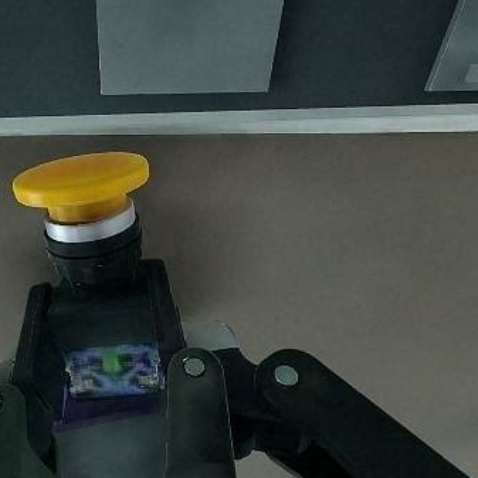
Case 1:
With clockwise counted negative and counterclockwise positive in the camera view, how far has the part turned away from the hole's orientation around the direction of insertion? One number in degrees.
-10.2°

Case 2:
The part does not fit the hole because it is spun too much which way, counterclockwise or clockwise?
clockwise

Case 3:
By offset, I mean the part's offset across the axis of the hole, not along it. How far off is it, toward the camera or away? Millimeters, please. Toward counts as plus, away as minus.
+3 mm

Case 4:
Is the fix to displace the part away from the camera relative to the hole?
Yes

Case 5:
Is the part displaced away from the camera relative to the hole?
No

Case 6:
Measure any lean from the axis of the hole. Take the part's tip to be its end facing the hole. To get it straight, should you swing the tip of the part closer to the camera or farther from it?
farther

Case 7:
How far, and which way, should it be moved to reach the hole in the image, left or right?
9 mm left

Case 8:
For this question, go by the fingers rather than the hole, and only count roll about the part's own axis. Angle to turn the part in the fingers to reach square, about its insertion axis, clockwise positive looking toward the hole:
-4.4°

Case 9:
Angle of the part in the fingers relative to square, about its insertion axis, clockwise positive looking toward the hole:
+4.4°
